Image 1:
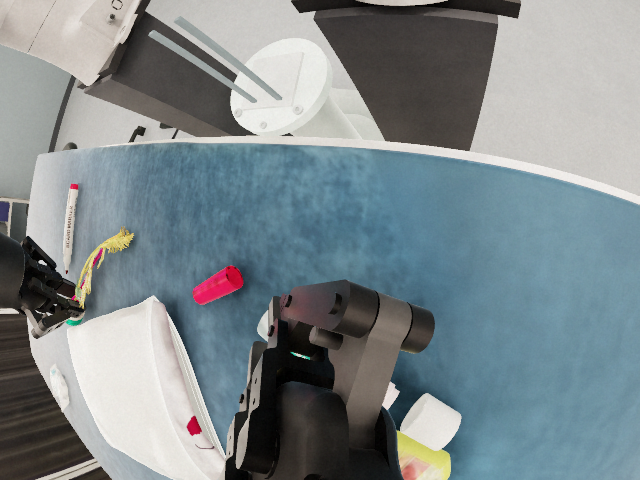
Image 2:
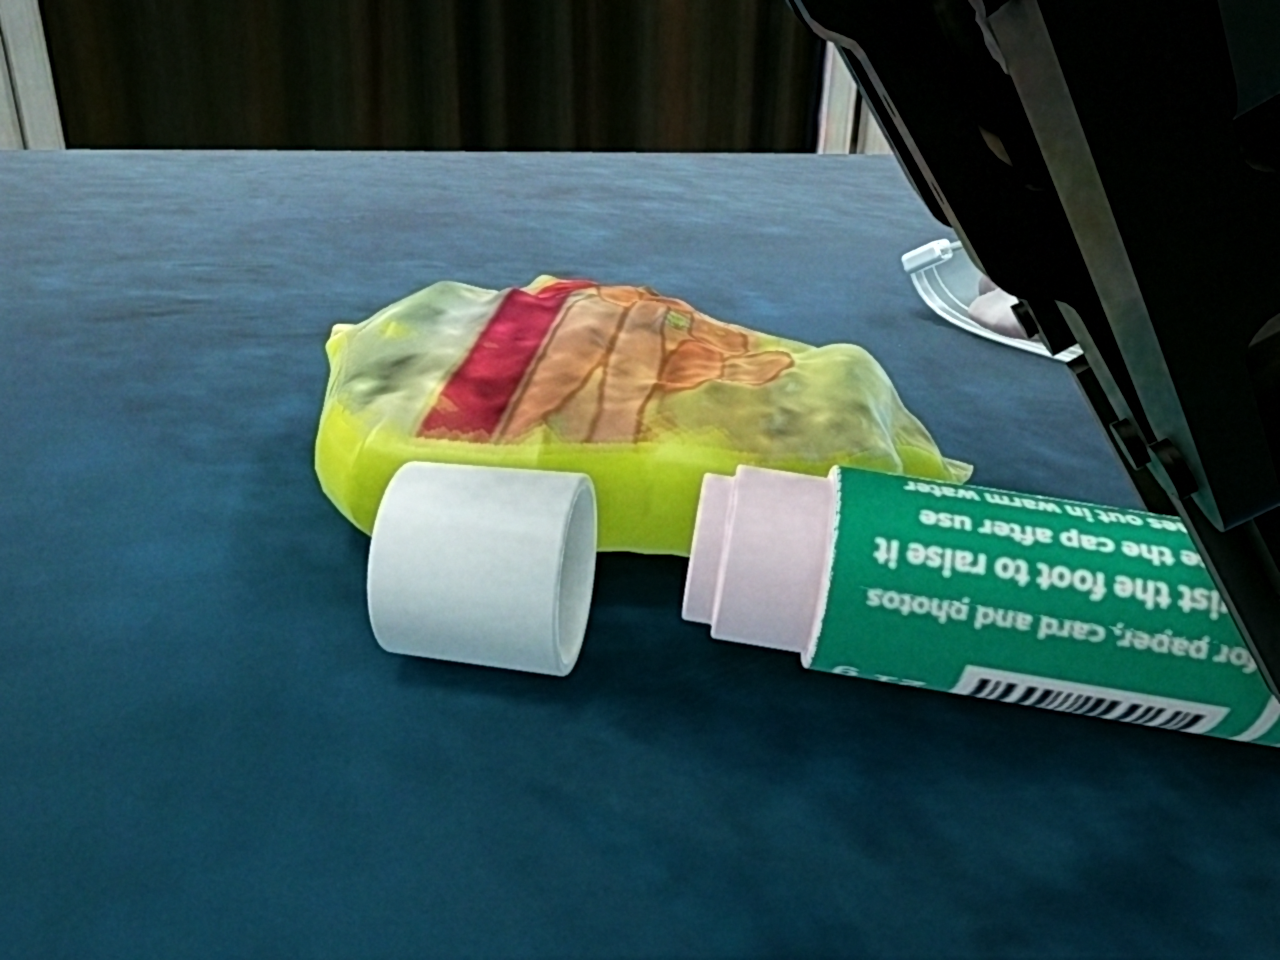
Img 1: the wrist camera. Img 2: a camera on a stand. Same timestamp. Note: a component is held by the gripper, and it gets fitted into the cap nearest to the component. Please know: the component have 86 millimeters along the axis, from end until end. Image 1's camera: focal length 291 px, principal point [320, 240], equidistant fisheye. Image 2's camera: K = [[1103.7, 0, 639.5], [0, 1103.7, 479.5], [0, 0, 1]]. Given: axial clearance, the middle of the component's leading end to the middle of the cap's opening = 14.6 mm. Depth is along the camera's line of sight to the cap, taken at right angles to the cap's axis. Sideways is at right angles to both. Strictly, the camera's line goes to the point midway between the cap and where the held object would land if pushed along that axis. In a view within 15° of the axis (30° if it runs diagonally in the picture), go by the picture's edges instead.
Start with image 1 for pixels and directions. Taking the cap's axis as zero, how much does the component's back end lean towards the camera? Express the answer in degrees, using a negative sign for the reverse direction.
-5
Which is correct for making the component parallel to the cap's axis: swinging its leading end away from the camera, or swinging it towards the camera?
away
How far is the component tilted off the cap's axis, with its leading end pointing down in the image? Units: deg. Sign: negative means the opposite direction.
1
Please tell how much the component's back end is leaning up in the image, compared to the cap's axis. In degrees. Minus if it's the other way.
1
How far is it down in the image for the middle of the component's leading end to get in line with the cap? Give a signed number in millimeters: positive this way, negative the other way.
-4
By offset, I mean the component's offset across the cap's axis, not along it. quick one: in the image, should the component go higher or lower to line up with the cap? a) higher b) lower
a
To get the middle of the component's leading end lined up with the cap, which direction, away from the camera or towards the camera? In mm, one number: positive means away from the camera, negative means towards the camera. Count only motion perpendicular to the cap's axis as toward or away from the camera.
3
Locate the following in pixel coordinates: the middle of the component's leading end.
[389, 405]
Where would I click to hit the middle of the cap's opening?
[413, 412]
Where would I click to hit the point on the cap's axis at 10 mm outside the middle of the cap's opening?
[399, 403]
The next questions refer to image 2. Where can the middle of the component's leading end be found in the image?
[693, 545]
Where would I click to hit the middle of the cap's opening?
[578, 574]
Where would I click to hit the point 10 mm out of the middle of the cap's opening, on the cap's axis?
[654, 582]
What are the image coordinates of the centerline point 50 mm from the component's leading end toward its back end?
[1088, 608]
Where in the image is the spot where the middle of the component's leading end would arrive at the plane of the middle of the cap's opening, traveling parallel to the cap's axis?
[581, 534]
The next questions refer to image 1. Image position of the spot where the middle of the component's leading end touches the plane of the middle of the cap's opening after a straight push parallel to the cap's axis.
[411, 419]
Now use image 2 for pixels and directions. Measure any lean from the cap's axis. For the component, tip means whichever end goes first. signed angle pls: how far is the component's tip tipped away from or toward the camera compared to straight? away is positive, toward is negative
-3°
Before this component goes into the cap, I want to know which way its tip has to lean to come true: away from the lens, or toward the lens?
Away from the lens
